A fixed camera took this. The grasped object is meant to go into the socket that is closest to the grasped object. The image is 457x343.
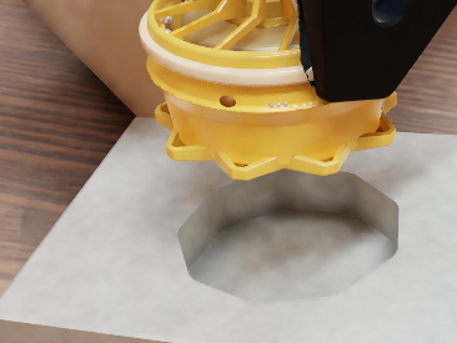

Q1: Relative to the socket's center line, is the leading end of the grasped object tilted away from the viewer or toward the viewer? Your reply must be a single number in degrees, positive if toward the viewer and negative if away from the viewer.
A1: 1

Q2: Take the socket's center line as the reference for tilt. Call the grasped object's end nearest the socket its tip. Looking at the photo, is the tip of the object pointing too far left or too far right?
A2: It's pointing too far left.

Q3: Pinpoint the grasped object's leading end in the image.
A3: (277, 120)

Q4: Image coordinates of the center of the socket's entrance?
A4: (288, 229)

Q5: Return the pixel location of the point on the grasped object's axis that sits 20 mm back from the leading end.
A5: (272, 28)

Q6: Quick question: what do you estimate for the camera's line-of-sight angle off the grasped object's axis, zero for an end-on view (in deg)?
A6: 62°

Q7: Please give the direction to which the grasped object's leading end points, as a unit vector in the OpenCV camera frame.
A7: [0.06, 0.77, 0.63]

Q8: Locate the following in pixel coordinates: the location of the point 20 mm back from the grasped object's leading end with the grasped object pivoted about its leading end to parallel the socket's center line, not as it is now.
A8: (266, 29)

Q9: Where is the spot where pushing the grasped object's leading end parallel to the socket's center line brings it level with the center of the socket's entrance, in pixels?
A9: (290, 230)

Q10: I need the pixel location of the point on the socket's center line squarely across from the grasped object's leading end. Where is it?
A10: (275, 119)
